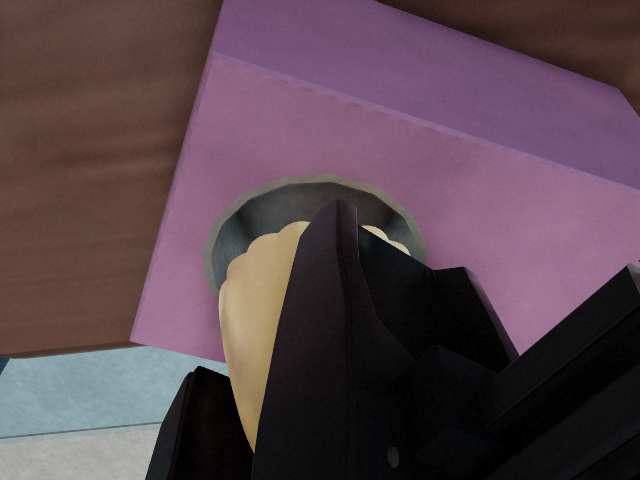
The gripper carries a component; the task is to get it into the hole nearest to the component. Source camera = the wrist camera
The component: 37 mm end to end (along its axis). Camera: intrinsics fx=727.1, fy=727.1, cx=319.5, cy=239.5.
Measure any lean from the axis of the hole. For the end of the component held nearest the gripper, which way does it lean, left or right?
right

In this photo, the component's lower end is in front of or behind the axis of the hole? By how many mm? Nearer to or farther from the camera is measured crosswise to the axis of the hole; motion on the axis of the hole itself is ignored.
3 mm behind

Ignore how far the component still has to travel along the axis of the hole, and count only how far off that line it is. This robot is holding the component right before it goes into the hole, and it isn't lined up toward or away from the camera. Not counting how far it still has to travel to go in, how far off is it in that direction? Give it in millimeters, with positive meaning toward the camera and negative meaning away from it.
-3 mm

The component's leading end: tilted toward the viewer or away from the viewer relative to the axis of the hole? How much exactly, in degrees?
2.8° toward
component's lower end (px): (320,293)
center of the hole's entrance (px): (315,269)
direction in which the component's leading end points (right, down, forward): [-0.08, -0.65, 0.75]
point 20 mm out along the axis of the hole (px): (316,366)
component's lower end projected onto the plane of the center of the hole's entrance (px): (320,283)
